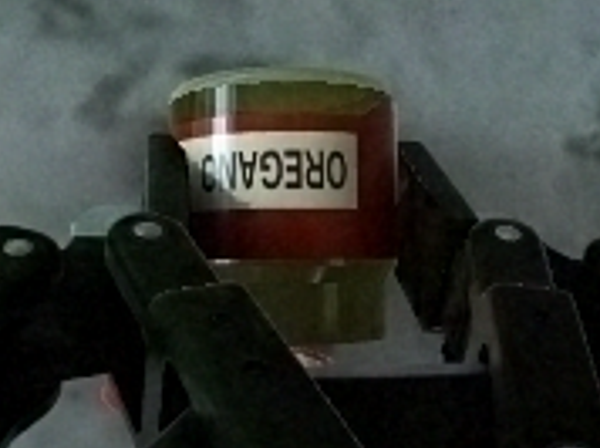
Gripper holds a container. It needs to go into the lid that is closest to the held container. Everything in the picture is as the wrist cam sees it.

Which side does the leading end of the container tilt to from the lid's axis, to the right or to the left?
right

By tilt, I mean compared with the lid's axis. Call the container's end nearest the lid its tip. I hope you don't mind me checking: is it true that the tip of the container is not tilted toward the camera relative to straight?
No

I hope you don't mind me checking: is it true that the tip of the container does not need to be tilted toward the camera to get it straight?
Yes

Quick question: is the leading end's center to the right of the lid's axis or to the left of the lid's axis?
right

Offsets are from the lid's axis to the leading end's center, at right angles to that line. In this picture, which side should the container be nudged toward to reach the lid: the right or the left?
It should be nudged toward the left.
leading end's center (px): (282, 338)
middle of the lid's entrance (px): (224, 348)
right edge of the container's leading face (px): (385, 336)
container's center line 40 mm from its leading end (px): (281, 131)
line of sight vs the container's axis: 86°
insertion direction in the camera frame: [-0.13, 0.98, -0.13]
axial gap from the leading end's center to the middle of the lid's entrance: 3.3 mm
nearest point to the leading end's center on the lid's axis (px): (227, 331)
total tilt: 7°
